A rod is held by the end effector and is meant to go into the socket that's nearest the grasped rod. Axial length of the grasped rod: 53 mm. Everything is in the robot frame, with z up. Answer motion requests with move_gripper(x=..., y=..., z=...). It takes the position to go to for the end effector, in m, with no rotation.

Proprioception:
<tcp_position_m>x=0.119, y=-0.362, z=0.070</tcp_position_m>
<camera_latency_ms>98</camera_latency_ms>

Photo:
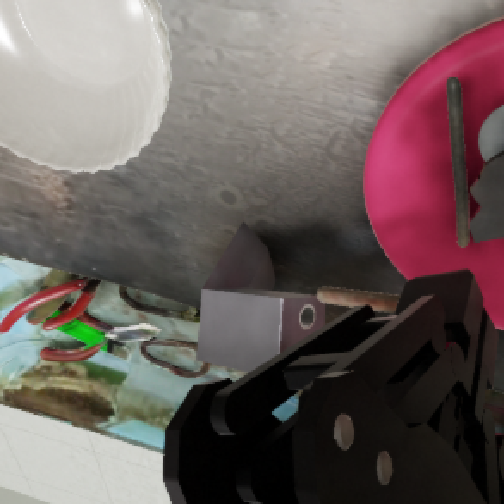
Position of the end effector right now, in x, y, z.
x=0.119, y=-0.362, z=0.070

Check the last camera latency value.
98 ms
